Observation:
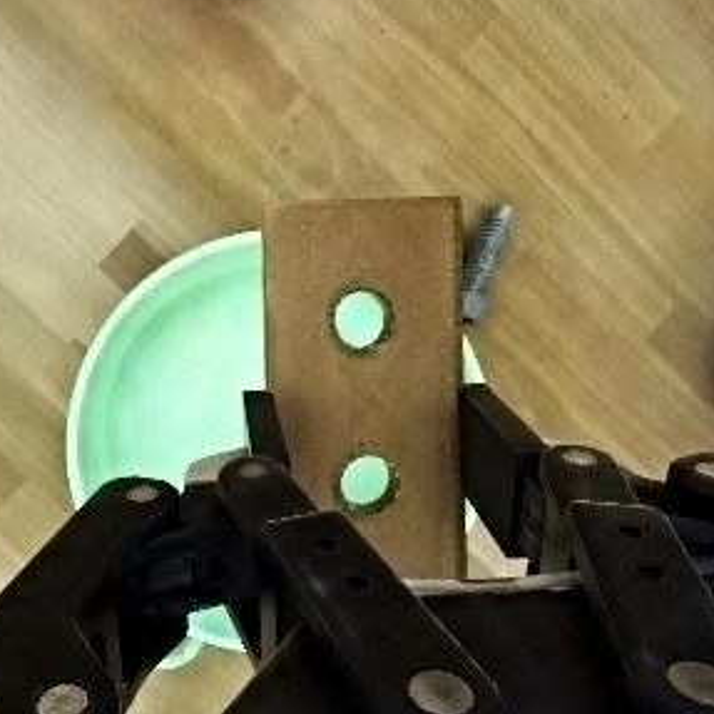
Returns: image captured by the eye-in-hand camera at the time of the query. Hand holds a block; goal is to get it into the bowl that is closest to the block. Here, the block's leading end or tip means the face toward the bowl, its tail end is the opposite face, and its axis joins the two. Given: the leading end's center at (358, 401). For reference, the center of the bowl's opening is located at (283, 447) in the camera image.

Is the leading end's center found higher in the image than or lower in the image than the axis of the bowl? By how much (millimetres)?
28 mm higher
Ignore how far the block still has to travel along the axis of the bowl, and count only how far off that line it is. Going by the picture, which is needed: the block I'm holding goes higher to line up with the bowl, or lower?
lower
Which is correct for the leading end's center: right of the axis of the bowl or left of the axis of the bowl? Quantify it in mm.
1 mm right
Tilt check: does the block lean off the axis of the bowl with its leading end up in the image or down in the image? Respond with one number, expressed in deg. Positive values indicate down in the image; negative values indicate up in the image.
2.3
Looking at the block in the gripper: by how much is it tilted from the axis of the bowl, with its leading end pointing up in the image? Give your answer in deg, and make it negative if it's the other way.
-2.3
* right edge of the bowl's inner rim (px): (483, 445)
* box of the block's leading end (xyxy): [259, 202, 454, 594]
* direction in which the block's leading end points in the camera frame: [0.01, -0.05, 1.00]
